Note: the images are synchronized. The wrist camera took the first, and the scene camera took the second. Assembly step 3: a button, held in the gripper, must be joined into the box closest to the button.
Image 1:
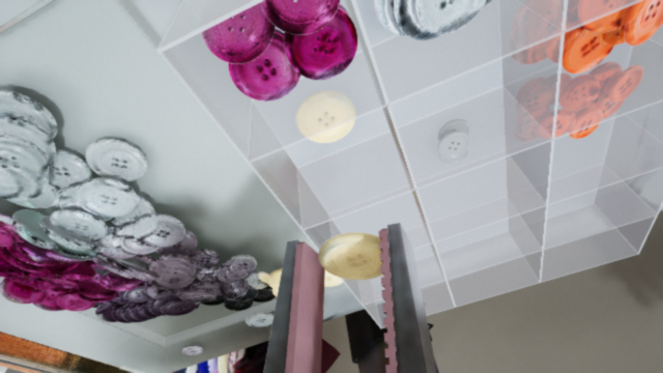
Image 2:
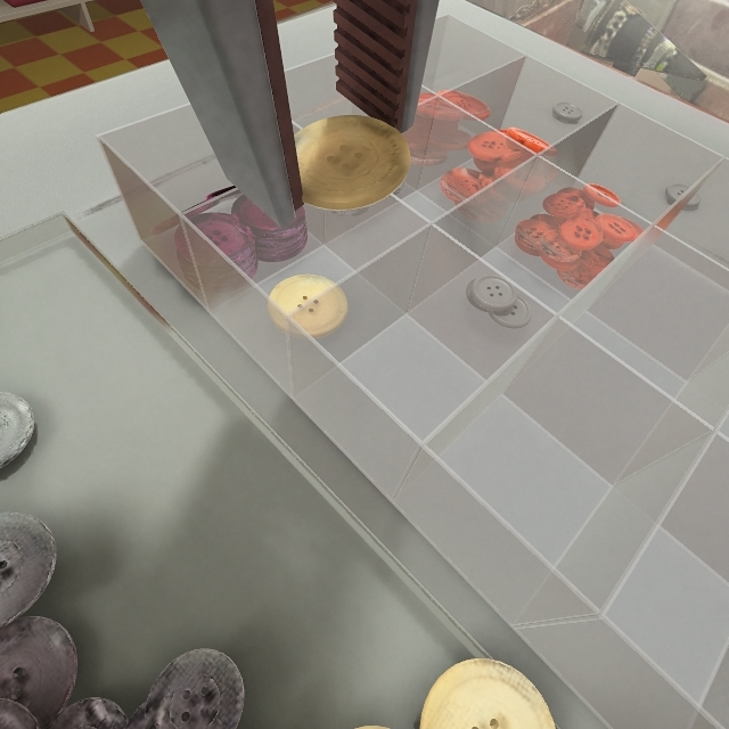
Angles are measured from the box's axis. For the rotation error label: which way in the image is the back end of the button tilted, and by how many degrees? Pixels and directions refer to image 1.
Left, 10°
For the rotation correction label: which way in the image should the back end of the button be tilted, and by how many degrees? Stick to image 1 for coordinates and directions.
Right, 10°
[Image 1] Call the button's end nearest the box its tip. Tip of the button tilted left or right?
Right
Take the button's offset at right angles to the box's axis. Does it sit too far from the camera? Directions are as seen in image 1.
Yes.
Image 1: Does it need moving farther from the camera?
No.
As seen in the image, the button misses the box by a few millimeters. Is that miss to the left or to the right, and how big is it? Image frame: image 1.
To the right, 0.6 mm
